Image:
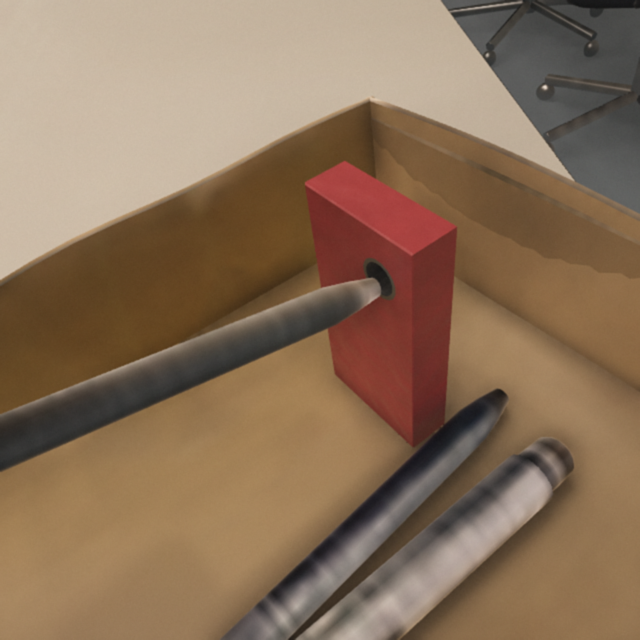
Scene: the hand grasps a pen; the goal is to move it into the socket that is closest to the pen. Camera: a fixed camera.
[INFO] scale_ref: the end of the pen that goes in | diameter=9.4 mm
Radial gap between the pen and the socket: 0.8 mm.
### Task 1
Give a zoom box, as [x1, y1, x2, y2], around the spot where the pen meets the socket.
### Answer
[280, 210, 440, 370]
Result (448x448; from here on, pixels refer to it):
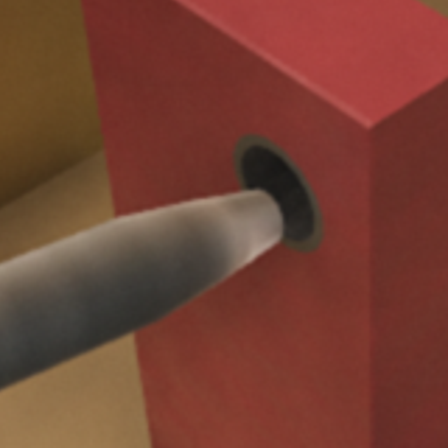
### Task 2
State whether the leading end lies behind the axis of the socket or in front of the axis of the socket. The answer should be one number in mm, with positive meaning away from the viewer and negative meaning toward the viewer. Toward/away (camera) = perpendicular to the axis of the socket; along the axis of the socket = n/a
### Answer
+1.9
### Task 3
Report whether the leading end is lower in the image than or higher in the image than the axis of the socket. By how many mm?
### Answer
lower, 1.2 mm
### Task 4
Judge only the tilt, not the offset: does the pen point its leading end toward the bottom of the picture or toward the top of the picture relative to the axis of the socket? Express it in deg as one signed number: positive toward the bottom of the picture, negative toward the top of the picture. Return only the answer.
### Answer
+8
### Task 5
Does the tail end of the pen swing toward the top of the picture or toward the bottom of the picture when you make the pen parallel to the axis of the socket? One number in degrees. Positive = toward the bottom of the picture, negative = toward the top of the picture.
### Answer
+8
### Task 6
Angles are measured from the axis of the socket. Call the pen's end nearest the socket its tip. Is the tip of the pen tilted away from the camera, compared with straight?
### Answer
Yes
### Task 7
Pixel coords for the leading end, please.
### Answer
[264, 216]
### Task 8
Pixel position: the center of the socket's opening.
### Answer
[277, 194]
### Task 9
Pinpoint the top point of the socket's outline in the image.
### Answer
[247, 147]
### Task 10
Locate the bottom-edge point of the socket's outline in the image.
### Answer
[307, 240]
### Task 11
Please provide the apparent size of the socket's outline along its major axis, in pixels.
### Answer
109 px
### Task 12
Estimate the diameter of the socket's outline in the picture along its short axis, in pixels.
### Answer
51 px
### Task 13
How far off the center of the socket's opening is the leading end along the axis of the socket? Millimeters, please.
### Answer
1.7 mm
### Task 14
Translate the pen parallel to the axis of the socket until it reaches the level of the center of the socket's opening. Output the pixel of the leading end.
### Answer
[276, 208]
